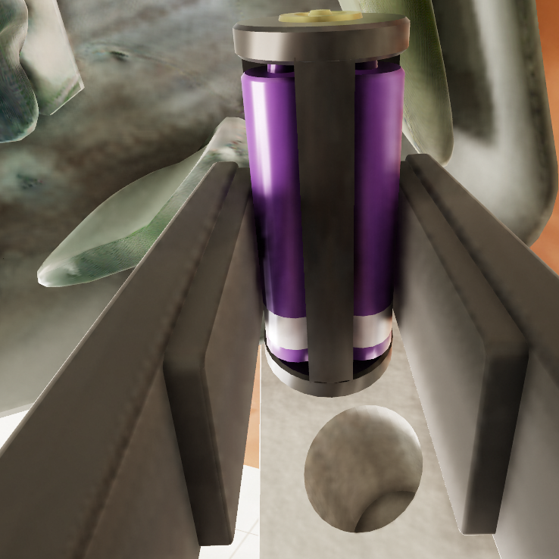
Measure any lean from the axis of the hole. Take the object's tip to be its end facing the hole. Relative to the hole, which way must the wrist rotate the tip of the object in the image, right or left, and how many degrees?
Right, 16.6 degrees
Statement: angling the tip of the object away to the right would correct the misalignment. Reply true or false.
true
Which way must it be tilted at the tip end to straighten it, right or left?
right
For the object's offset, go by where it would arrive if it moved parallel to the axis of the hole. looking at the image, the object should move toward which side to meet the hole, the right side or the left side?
the left side
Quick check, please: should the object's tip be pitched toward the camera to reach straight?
Yes
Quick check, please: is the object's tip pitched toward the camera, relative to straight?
No
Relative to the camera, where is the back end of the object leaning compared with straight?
Toward the camera
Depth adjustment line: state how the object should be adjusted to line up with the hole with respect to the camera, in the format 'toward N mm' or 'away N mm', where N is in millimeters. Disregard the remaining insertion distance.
away 1.6 mm
